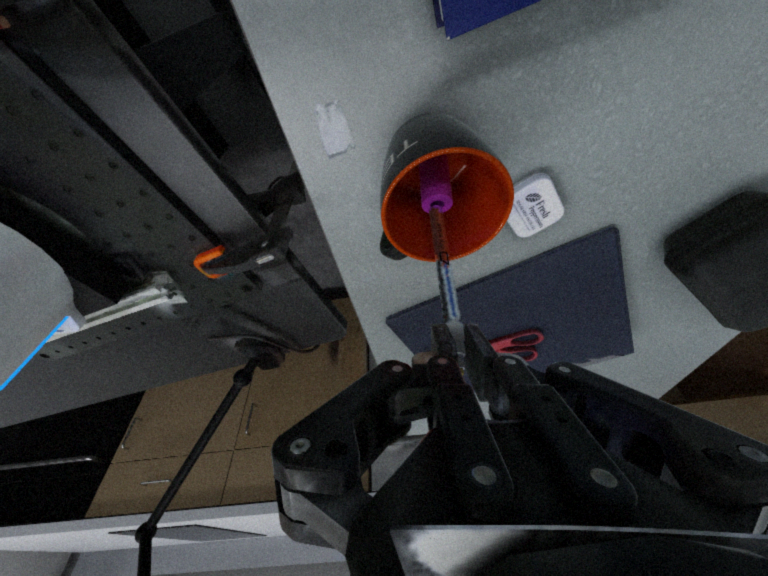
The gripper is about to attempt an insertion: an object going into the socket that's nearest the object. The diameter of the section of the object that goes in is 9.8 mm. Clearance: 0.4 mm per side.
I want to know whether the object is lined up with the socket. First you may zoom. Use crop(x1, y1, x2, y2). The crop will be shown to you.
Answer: crop(390, 170, 490, 270)
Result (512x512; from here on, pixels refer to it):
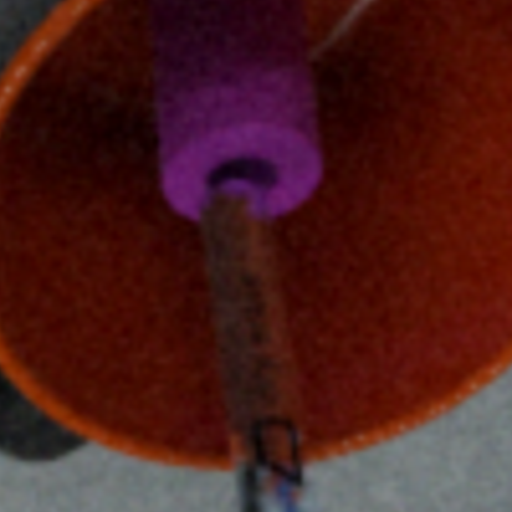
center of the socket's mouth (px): (241, 179)
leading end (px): (232, 203)
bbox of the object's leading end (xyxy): [198, 176, 266, 229]
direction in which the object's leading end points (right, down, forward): [0.00, -0.81, 0.59]
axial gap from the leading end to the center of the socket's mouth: 5.6 mm
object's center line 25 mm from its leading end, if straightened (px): (246, 353)
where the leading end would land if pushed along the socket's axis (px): (229, 171)

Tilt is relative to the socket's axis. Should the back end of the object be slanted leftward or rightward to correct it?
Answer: It should be slanted leftward.

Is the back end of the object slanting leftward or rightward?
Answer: It slants rightward.

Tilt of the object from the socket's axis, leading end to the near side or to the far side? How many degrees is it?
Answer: 14 degrees to the far side

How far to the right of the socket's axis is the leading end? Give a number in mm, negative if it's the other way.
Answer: -1.7

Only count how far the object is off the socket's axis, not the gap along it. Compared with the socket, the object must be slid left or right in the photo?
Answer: Right
